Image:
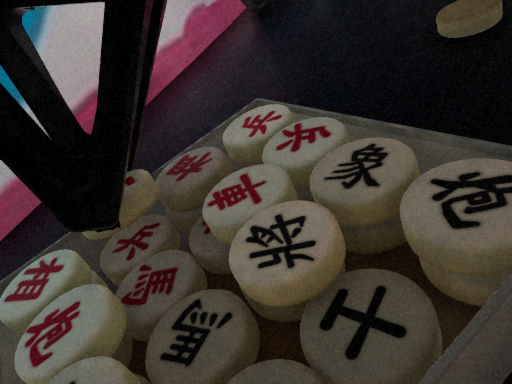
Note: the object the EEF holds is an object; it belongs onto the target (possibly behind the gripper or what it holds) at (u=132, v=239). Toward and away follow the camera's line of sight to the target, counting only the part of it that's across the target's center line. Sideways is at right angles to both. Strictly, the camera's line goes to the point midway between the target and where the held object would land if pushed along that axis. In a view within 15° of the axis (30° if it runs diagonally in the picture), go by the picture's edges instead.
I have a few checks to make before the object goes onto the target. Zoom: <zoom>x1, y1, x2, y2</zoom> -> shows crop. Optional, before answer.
<zoom>50, 160, 200, 310</zoom>
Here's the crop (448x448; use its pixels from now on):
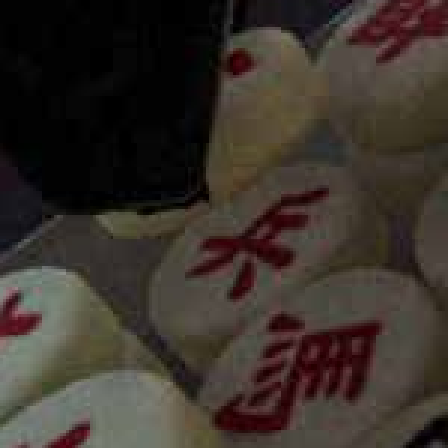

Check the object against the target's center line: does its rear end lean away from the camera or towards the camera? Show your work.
If it were straight, the object would be seen about 64° from end-on
It's seen about 72° from end-on
Its rear end leans 72 - 64 = 8° away from the camera, so its leading end points towards the camera
Answer: Away

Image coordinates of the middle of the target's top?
[247, 238]

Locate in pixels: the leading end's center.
[224, 162]

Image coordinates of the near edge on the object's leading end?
[252, 193]

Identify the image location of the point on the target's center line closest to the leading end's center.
[197, 175]

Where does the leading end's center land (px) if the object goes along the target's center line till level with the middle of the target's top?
[274, 225]

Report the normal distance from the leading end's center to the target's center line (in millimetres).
3.3
